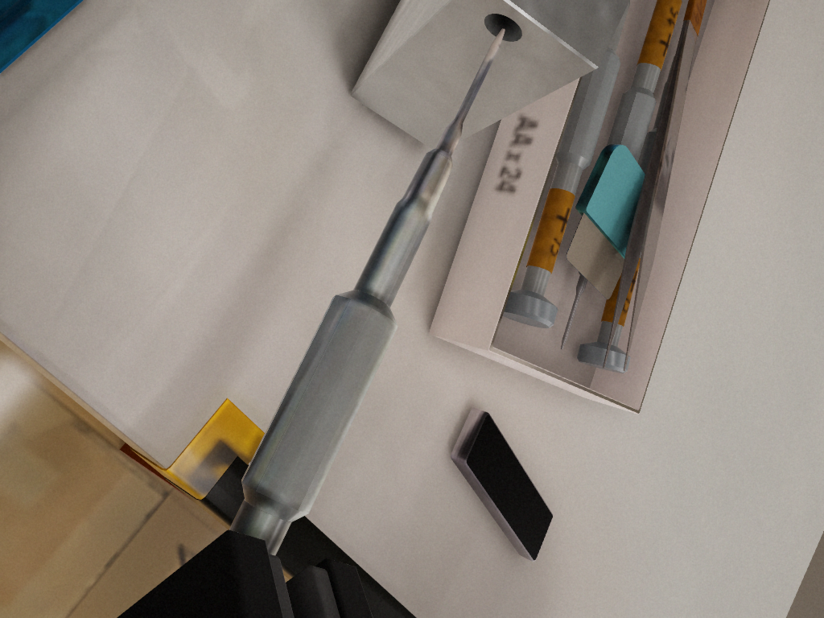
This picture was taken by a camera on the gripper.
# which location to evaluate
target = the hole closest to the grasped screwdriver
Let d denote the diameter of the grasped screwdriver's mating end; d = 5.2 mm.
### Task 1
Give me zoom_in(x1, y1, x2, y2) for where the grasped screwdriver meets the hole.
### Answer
zoom_in(430, 0, 630, 200)
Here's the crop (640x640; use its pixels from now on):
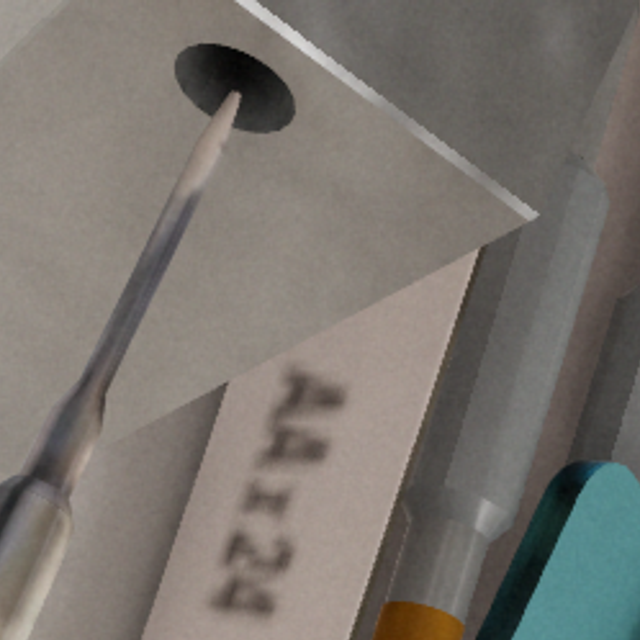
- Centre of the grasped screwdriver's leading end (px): [235, 94]
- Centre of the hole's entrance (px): [234, 89]
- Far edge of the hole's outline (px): [218, 121]
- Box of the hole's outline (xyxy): [174, 43, 294, 132]
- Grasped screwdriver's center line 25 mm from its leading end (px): [42, 488]
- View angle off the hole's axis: 58 deg
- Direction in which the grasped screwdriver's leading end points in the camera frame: [0.42, -0.89, 0.20]
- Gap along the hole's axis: 1.4 mm
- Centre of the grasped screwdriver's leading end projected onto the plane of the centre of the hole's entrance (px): [246, 73]
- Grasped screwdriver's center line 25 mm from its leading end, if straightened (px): [40, 487]
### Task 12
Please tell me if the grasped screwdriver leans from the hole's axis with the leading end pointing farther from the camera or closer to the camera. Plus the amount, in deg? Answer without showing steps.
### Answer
0 deg
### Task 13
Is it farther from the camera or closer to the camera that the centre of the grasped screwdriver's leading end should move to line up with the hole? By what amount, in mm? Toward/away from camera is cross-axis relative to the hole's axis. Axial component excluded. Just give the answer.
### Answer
Farther, 1.8 mm
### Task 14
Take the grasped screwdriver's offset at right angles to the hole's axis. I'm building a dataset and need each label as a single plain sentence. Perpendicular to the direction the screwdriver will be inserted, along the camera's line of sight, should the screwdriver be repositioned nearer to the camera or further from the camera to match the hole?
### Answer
It should be repositioned further from the camera.
